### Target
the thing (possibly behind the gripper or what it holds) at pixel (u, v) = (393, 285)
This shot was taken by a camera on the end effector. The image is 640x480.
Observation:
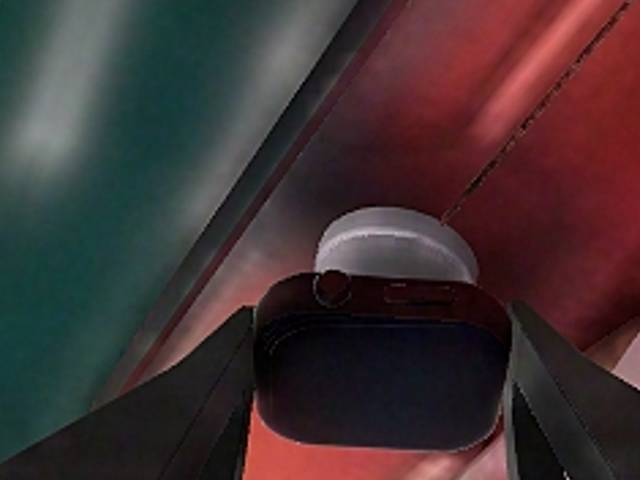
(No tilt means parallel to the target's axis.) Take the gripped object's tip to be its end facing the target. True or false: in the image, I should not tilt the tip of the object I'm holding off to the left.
True
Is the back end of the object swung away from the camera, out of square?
No
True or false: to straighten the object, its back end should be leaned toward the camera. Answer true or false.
false
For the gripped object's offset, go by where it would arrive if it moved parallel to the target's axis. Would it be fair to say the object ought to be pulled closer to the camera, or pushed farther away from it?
pulled
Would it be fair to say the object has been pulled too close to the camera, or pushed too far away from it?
pushed
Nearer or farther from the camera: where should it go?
nearer
